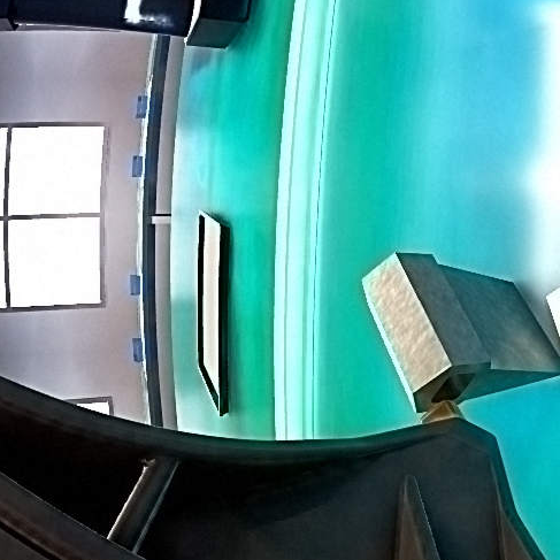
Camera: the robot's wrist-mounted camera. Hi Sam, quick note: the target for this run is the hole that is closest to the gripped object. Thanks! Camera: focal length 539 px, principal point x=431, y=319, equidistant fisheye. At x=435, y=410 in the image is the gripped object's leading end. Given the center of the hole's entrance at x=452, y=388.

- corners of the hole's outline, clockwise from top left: x=449, y=375, x=478, y=372, x=455, y=400, x=427, y=404
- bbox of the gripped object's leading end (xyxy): [416, 397, 453, 422]
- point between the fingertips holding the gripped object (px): x=457, y=443
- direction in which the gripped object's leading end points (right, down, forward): [-0.47, -0.71, 0.53]
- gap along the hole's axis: 3 mm
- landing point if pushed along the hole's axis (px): x=430, y=399
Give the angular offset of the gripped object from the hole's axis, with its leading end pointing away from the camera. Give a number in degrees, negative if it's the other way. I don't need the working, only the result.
0
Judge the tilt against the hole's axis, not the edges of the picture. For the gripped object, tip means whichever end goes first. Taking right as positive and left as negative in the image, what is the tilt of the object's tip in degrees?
-6°
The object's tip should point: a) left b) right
b
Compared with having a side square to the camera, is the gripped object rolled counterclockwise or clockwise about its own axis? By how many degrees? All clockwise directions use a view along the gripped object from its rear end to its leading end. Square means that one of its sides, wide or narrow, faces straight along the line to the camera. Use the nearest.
counterclockwise, 16°
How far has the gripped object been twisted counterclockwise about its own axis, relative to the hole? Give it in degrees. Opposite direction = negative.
-35
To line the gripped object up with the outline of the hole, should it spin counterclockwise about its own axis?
yes
